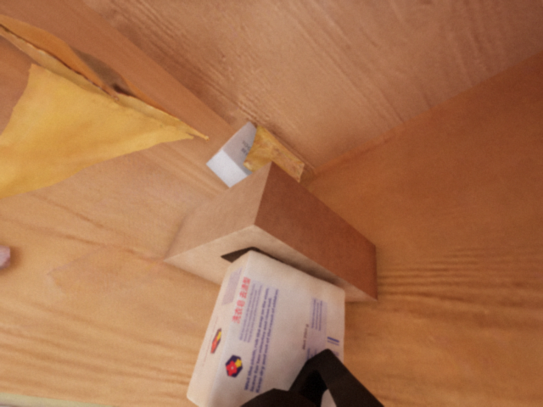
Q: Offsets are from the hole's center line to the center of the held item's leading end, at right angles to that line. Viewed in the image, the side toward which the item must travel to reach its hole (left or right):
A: Left
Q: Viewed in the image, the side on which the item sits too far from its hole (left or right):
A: Right
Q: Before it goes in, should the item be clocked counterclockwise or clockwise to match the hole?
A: clockwise
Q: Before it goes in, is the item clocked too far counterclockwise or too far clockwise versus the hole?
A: counterclockwise
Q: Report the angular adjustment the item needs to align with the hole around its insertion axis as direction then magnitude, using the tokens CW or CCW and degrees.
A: CW 13
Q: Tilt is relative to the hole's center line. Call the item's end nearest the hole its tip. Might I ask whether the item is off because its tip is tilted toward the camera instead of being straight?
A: No
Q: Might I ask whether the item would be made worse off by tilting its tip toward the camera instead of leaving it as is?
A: No
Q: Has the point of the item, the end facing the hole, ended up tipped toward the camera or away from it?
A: Away from it
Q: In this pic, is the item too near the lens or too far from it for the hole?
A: Too near
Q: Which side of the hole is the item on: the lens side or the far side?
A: the lens side
